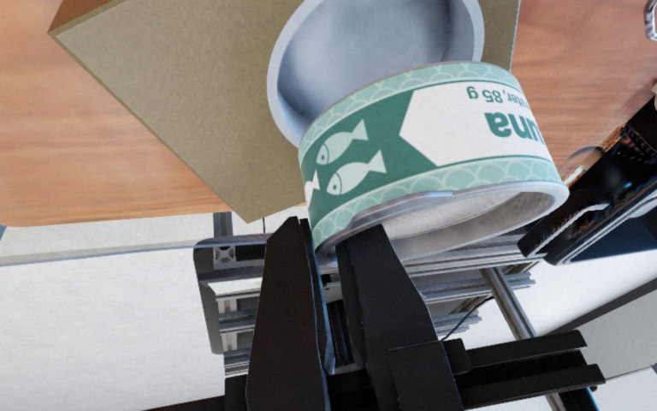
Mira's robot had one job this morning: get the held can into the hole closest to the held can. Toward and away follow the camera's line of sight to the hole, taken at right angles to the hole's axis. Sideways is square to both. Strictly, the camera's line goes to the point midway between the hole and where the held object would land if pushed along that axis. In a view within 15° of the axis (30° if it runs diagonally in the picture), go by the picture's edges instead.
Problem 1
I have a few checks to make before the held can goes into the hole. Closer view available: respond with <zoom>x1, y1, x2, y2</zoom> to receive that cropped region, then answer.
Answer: <zoom>170, 0, 530, 360</zoom>
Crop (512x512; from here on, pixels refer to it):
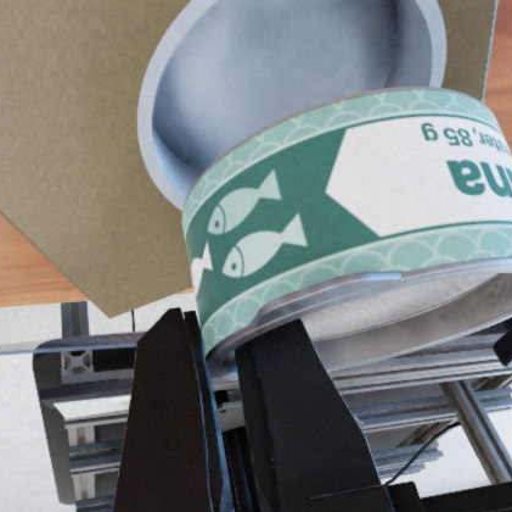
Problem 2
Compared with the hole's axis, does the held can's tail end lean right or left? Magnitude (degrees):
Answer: 9 deg left
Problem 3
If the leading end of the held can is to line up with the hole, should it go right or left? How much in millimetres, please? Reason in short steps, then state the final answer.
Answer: Leading end at (330, 193), hole at (292, 121)
Gap along the axis ≈ 25.9 mm
Pushed straight in, it lands at (294, 121)
Its miss has a component of 1.6 px right
Scale that way ≈ 4.31 px/mm
Offset = 1.6 / 4.31 = 0.4 mm
Answer: 0.4 mm left
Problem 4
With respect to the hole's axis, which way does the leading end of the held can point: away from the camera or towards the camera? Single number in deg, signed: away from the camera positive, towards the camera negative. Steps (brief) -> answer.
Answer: If it were straight, the held can would be seen about 49° from end-on
It's seen about 63° from end-on
Its tail end leans 63 - 49 = 14° away from the camera, so its leading end points towards the camera
Answer: -14
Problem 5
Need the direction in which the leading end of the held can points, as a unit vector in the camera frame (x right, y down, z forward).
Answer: [-0.19, -0.92, 0.33]
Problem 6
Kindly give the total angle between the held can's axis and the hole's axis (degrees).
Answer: 16
